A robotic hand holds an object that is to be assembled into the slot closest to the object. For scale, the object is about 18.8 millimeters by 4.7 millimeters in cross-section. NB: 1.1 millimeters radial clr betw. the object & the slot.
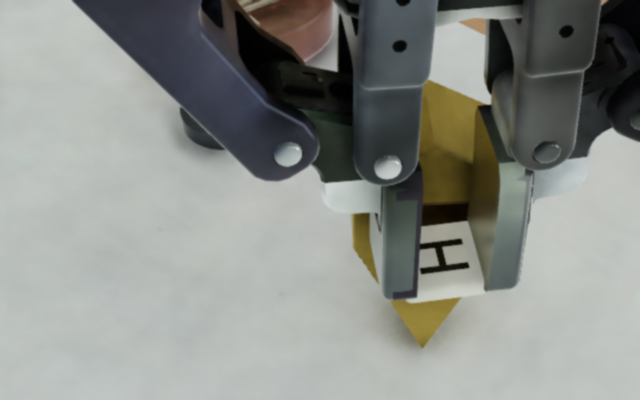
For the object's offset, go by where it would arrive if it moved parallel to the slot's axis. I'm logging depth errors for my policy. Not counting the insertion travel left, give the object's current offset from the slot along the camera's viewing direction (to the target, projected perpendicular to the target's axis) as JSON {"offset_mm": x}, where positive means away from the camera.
{"offset_mm": 3.4}
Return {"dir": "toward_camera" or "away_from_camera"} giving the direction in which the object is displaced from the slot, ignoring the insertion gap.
{"dir": "away_from_camera"}
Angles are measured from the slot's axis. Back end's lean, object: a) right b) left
a
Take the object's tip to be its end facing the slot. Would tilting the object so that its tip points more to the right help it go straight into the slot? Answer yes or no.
yes
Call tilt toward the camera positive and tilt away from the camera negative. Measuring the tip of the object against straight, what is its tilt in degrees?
+4°
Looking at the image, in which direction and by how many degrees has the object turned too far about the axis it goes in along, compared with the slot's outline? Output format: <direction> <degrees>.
counterclockwise 2
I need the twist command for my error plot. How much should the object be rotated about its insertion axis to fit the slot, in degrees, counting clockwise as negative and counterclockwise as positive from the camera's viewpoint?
-2°
